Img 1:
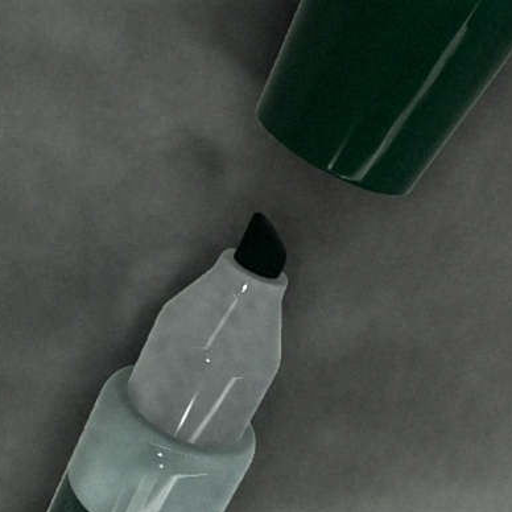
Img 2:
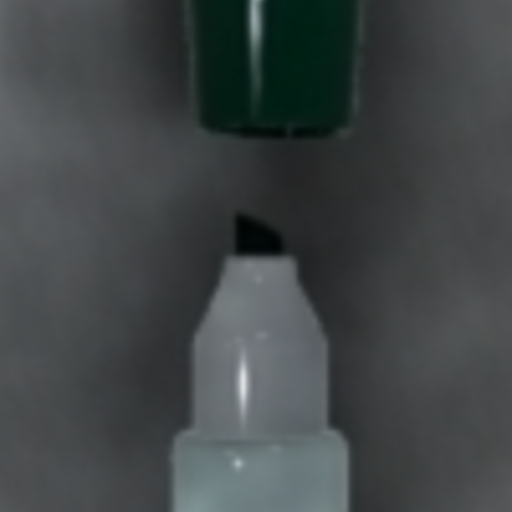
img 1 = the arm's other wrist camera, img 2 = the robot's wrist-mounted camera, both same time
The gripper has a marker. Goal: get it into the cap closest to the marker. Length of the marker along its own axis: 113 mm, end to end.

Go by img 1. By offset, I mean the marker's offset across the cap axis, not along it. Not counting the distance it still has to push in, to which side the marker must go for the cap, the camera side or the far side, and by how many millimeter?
To the far side, 1 mm.
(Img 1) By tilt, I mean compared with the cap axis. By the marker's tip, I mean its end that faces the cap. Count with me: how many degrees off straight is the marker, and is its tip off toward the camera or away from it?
4 degrees, away from the camera.
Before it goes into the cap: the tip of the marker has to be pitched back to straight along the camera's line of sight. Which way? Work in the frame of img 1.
Toward the lens
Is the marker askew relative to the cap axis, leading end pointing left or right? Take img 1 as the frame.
Left
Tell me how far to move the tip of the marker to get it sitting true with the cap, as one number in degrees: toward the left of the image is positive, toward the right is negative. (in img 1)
-2°
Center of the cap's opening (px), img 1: x=332, y=150
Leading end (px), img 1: x=268, y=217
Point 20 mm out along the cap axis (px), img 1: x=231, y=327
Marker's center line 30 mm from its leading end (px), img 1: x=146, y=463
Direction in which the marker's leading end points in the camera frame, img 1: [0.37, -0.80, -0.47]
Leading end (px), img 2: x=250, y=211
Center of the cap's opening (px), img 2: x=274, y=132
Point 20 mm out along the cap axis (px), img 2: x=272, y=334
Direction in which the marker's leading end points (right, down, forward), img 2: [-0.01, -0.98, -0.18]
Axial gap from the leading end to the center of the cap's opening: 8 mm
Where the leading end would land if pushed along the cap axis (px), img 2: x=250, y=132
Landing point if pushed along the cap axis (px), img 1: x=310, y=141
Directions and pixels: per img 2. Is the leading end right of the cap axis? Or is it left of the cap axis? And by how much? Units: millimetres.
Left, 2 mm
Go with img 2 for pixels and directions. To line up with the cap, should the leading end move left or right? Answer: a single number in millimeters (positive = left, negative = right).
-2
